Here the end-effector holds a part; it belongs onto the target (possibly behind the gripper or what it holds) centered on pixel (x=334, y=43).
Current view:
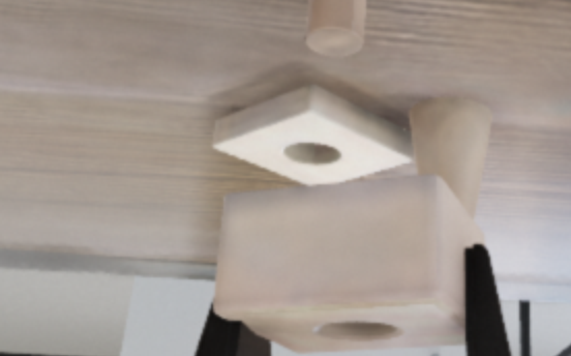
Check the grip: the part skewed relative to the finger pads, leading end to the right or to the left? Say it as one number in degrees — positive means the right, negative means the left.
-0.5
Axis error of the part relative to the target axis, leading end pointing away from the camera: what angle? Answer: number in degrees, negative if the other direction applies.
-0.6
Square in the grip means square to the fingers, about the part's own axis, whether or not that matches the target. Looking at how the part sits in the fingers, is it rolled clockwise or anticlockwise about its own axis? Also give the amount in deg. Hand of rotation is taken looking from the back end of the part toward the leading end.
anticlockwise, 11.7°
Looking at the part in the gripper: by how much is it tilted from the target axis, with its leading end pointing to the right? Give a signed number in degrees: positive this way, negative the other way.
-1.9
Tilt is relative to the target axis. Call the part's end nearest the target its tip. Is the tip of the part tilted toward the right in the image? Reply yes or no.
no
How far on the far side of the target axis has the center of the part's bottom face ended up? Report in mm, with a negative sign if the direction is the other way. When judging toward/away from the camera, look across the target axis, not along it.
+6.2
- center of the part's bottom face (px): (362, 216)
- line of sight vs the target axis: 61.1°
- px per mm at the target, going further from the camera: 3.3
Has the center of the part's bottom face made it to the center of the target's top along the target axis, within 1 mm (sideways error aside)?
no
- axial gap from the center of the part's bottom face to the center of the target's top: 24.0 mm
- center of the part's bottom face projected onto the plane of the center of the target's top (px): (371, 66)
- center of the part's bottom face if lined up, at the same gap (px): (320, 198)
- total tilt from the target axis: 2.0°
